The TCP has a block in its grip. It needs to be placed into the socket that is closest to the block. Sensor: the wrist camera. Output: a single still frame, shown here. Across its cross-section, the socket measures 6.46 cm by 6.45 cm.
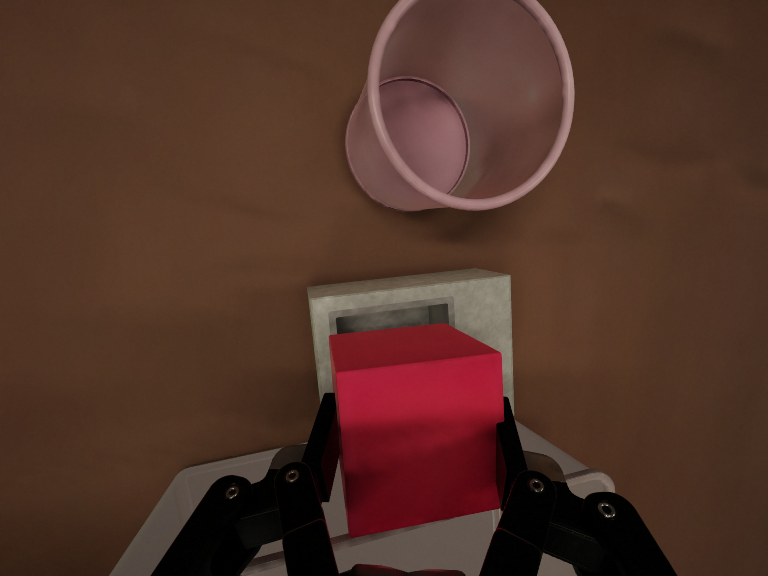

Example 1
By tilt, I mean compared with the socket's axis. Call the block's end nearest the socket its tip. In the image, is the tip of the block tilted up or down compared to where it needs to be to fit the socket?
down
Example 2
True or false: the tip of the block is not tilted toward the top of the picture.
True
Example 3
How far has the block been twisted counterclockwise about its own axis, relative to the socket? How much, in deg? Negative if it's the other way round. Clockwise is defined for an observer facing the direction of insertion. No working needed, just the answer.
-1
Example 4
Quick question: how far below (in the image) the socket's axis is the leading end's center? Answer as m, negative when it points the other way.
+0.0048
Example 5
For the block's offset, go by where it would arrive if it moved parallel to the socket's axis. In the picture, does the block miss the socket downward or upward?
It misses downward in the picture.
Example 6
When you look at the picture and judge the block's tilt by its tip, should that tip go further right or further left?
The tip should go further left.
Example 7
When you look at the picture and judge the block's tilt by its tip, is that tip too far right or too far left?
The tip is too far right.
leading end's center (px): x=392, y=386
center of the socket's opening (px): x=397, y=365
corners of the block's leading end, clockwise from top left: x=328, y=334, x=445, y=322, x=451, y=433, x=338, y=451
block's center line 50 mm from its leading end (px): x=418, y=429
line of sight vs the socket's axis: 25°
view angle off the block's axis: 23°
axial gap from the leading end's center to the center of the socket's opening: 0.0172 m
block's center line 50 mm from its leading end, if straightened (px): x=423, y=435
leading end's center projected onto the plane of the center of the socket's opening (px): x=384, y=374
